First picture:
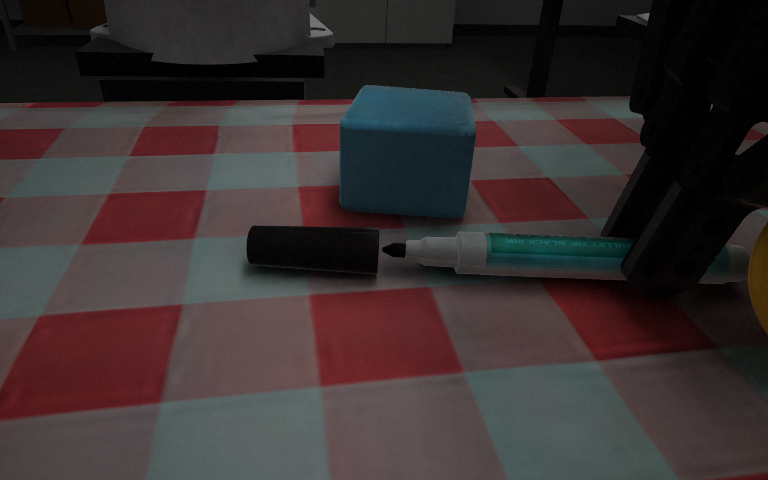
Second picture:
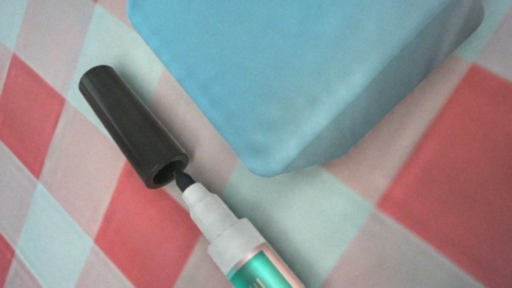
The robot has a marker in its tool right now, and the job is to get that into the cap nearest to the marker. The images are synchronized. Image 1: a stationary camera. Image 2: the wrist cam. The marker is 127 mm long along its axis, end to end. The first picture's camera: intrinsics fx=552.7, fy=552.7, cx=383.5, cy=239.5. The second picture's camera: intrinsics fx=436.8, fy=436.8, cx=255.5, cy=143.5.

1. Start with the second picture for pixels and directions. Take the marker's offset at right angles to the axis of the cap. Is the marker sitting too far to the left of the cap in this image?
No
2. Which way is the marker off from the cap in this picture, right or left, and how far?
Right, 2.0 mm
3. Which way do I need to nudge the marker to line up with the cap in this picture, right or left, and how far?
Left, 2.0 mm
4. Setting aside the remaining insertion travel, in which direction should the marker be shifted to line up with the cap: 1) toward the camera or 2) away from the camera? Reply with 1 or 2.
2
